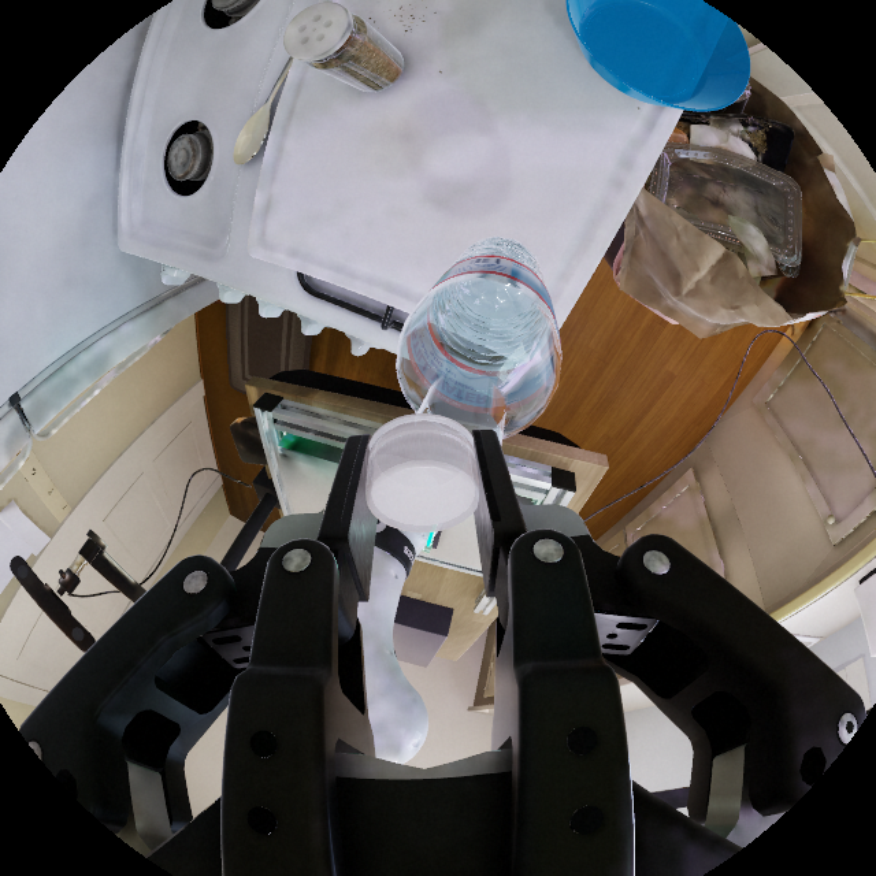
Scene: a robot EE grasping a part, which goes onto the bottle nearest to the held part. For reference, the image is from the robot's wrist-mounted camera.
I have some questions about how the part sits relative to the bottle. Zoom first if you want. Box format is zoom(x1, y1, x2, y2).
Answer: zoom(290, 300, 530, 540)
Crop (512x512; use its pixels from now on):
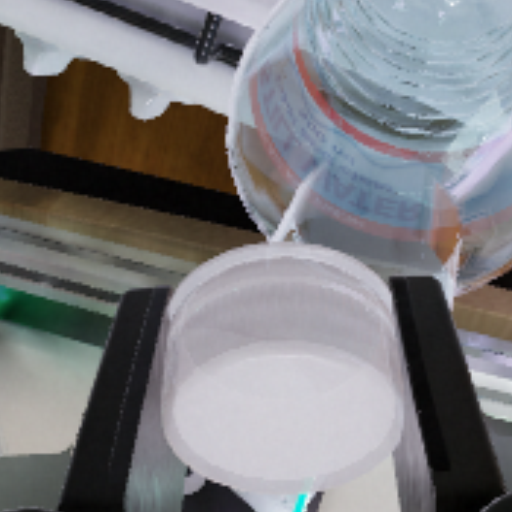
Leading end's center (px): (282, 334)
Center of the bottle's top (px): (356, 294)
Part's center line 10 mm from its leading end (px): (284, 397)
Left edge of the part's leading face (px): (164, 318)
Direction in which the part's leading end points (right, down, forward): [-0.05, -0.66, 0.75]
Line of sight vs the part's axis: 45°
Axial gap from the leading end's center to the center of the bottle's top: 8.2 mm
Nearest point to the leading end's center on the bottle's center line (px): (343, 338)

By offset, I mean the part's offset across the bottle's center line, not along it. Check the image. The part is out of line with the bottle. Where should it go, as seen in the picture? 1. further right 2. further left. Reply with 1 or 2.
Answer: 1

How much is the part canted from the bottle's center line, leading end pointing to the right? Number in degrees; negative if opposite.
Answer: -15

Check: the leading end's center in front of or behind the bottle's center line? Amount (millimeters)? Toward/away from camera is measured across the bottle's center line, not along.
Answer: Behind, 2.6 mm
